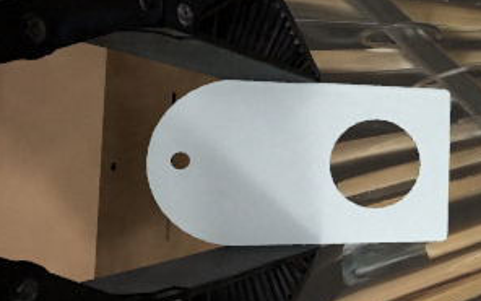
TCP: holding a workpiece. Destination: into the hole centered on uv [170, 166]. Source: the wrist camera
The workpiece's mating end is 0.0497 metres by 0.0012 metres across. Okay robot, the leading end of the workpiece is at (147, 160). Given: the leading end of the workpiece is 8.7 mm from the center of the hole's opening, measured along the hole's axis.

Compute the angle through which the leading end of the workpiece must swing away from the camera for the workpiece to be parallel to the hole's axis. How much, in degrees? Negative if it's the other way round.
13

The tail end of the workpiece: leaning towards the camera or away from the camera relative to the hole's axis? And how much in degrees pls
Away, 13°

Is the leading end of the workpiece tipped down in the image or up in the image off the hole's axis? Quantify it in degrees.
0°

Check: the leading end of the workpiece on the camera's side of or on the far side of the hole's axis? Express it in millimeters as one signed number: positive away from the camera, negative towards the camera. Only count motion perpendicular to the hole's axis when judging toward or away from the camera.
-32.7

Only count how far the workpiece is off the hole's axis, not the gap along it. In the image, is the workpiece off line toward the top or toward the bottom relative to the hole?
Toward the top
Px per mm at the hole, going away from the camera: 1.4
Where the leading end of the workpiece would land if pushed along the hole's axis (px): (115, 159)
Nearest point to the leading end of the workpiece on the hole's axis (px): (197, 166)
